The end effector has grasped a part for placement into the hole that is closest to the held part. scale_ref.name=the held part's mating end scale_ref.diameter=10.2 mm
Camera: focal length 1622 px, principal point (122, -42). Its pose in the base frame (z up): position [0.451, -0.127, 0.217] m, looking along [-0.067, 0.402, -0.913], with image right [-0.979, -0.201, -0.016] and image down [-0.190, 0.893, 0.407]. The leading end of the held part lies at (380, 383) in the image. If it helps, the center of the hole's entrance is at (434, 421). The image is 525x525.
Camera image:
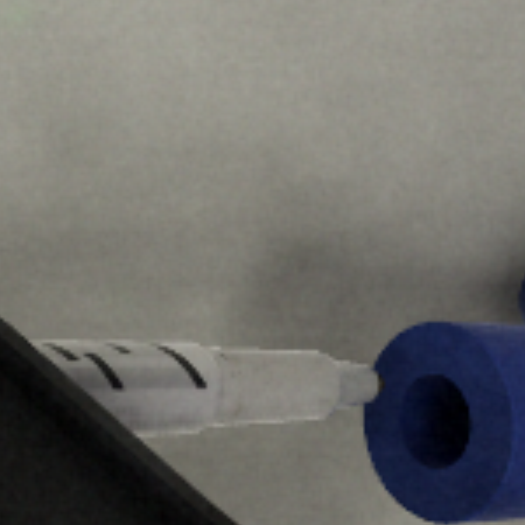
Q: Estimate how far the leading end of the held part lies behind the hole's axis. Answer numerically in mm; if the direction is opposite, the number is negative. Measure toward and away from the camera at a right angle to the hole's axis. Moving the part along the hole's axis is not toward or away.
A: 6
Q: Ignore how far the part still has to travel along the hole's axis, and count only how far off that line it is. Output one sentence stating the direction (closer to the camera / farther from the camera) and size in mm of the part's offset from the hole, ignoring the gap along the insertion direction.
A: The part is 6 mm farther from the camera.
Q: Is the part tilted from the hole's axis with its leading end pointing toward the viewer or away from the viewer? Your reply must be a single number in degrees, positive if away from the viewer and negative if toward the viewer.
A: 0
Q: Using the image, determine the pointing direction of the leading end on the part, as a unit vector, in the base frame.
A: [-0.83, 0.22, -0.51]
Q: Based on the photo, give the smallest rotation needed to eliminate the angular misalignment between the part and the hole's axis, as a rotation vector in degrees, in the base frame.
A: [1, 0, -1]
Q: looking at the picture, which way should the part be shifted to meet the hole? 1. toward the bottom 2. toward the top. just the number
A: 1
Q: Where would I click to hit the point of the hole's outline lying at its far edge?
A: (399, 420)
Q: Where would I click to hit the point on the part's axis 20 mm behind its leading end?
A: (265, 386)
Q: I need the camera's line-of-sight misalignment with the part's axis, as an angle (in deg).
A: 42
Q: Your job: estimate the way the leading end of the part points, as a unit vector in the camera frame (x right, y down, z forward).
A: [0.78, 0.15, 0.61]
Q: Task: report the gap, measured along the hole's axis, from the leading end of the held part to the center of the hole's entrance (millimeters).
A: 2
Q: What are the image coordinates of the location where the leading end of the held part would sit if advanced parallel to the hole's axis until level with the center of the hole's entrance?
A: (393, 383)
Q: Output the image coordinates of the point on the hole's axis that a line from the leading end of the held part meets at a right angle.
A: (421, 421)
